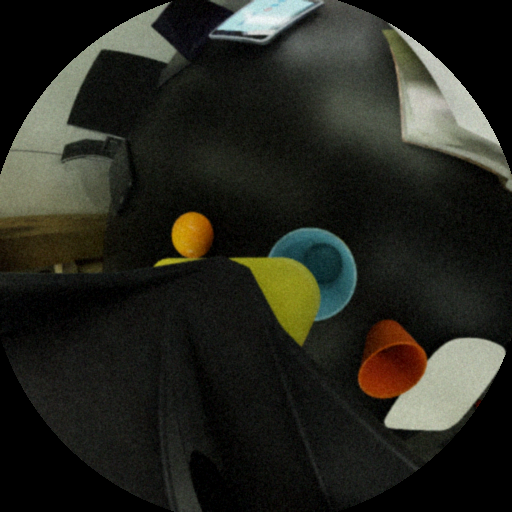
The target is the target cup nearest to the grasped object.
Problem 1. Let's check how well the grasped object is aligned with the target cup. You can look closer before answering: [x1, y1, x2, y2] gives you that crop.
[200, 170, 390, 360]
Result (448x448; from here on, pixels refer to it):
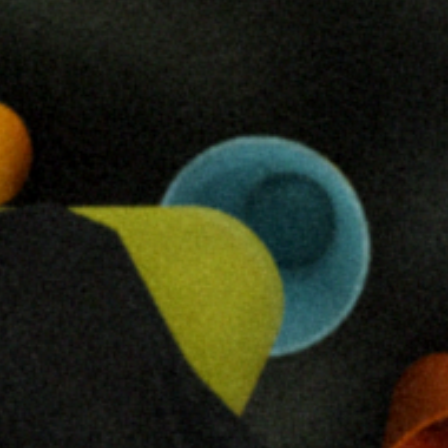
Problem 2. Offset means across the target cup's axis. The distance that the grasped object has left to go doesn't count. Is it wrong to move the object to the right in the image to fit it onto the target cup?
No
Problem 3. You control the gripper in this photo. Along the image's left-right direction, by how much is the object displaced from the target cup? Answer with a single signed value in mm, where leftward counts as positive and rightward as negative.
+12.0 mm
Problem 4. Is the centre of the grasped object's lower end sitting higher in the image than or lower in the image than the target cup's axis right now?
Lower
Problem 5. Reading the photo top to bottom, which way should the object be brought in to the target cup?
Toward the top
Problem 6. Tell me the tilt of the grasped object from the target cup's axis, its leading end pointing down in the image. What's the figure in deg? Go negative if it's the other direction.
-3
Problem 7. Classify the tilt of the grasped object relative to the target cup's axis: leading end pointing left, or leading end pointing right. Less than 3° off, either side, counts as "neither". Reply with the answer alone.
Right
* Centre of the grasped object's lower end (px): x=200, y=293
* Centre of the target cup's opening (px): x=256, y=251
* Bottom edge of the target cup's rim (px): x=249, y=349
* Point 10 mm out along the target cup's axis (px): x=249, y=257
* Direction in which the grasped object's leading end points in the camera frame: [0.60, -0.14, 0.79]
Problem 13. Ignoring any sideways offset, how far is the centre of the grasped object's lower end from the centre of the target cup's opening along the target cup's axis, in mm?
Unclear from this far: about 17 to 33 mm. A closer look would settle it.
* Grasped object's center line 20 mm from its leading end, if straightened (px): x=175, y=313
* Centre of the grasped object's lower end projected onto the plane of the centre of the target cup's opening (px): x=221, y=275
